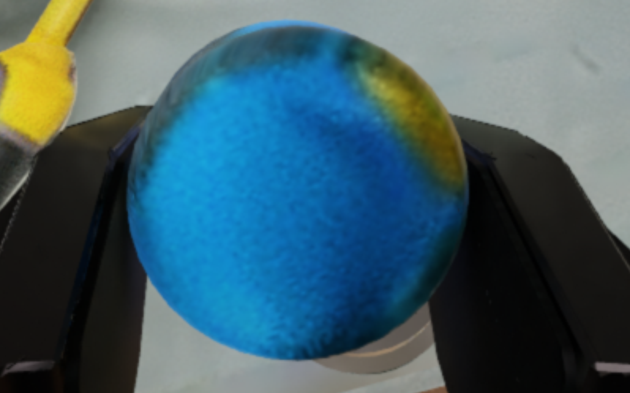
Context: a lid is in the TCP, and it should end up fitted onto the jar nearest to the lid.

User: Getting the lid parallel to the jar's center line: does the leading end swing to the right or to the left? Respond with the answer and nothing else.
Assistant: right

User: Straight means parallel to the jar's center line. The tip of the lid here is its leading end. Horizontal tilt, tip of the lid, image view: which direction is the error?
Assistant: Left

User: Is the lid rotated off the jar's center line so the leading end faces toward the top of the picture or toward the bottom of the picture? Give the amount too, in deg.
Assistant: up, 28°

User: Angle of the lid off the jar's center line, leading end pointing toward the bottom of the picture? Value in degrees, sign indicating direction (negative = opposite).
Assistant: -28

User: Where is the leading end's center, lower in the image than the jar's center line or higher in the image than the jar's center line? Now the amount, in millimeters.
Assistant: higher, 7.5 mm

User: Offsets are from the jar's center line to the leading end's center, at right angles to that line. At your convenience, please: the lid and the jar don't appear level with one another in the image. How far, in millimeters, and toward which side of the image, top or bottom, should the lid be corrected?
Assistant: Toward the bottom, 7.5 mm

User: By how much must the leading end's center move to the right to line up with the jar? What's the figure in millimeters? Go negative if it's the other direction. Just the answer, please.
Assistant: 6.7

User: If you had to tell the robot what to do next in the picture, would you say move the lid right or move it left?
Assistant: I'd say move it right.

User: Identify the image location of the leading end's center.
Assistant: (286, 160)

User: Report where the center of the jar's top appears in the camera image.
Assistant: (353, 249)

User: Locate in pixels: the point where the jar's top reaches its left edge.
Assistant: (254, 252)

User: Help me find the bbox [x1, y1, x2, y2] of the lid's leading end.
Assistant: [145, 20, 425, 295]

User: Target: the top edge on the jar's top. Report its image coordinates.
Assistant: (348, 153)

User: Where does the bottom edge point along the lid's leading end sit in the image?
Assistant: (283, 295)

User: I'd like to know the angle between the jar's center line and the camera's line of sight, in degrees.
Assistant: 9°

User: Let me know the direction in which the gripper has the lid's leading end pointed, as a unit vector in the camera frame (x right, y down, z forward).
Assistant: [-0.02, -0.13, 0.99]

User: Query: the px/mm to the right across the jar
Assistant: 7.4

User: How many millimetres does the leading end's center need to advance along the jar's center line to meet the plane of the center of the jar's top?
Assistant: Unclear when looking along the axis: probably 13 to 25 mm. A look from the side would help.

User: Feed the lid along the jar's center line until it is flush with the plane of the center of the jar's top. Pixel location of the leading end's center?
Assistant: (302, 197)
